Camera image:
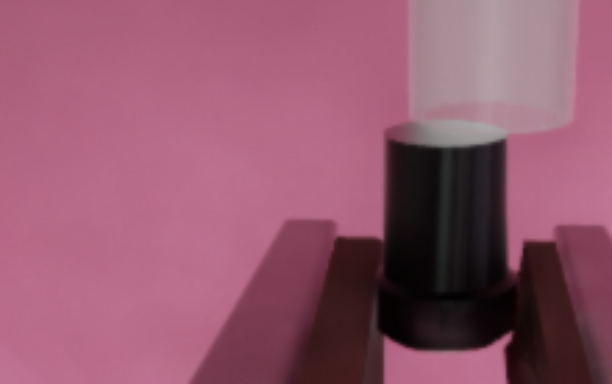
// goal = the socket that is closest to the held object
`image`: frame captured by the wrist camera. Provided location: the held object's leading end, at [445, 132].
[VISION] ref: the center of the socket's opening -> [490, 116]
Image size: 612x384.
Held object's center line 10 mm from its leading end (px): [445, 300]
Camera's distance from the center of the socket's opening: 7.0 cm
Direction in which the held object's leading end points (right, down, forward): [0.01, -0.93, -0.37]
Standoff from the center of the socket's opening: 0.4 mm
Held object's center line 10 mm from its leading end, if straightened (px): [444, 300]
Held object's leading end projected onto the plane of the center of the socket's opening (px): [445, 125]
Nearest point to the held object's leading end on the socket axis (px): [490, 122]
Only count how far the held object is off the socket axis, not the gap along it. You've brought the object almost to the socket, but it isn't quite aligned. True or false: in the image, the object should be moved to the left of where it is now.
False
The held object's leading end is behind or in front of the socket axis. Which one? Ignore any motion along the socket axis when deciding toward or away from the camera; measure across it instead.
In front
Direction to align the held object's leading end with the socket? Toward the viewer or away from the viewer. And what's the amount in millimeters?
Away, 2.9 mm
